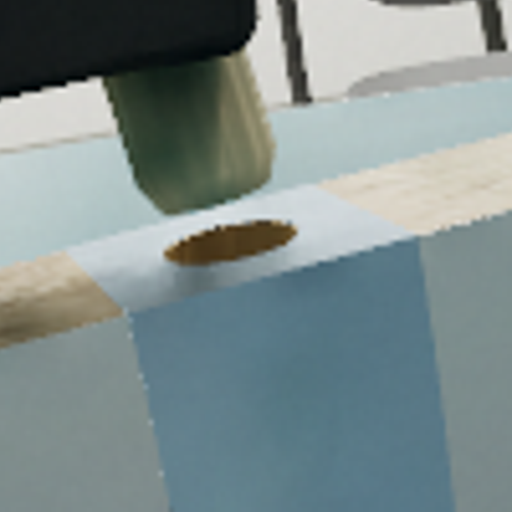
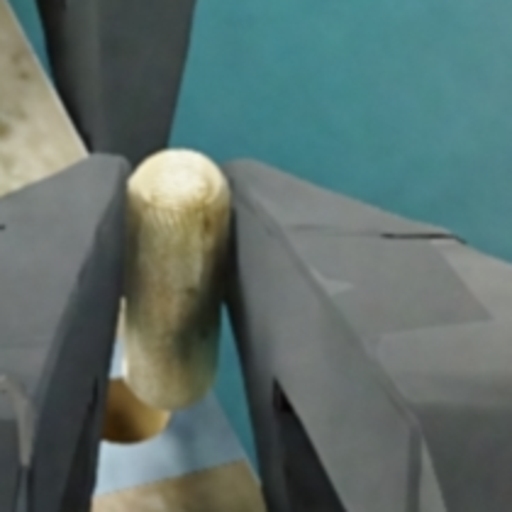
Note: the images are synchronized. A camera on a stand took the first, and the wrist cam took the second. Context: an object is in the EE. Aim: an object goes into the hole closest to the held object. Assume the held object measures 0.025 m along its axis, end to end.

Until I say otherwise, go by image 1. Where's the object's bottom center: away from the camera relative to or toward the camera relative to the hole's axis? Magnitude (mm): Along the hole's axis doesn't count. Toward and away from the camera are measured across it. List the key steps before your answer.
Image 1: bottom at x=214, y=193, hole at x=230, y=242
Image 2: bottom at x=169, y=381, hole at x=123, y=410
Let g be the gap along the axis, d the offset away from image 1's camera, and s the offset to the right in image 1
s ≈ -0.4 mm
In image 1 it looks 2.7 mm out along the axis: 0.97 g + 0.26 d = 2.7
In image 2 it looks 3.8 mm across the axis (right is positive): -1.0 d - 0.09 s = 3.8
Solving: g = 3.8 mm, d = -3.8 mm
Answer: 3.8 mm toward
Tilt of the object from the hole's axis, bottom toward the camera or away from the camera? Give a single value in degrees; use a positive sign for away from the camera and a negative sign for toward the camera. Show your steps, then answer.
If it were straight, the object would be seen about 77° from end-on
It's seen about 78° from end-on
Its top leans 78 - 77 = 1° away from the camera, so its bottom points toward the camera
Answer: -1
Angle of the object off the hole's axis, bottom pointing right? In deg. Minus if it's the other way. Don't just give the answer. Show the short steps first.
Bottom at x=214, y=193
10 mm back along its center line: x=157, y=17
If it were straight, that would be at x=177, y=12
The difference has a component of 20.9 px left
At about 18.7 px/mm, that's 20.9 / 18.7 = 1.1 mm
Its top leans asin(1.1 / 10) = 6° that way, so its bottom points right
Answer: 6
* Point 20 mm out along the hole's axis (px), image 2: x=128, y=237
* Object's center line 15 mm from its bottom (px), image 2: x=175, y=265
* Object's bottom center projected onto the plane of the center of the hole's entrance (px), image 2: x=168, y=412
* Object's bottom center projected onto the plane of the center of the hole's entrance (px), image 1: x=227, y=261
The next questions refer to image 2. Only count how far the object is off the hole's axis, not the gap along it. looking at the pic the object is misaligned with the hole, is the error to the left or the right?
to the right
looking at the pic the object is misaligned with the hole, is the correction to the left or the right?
to the left
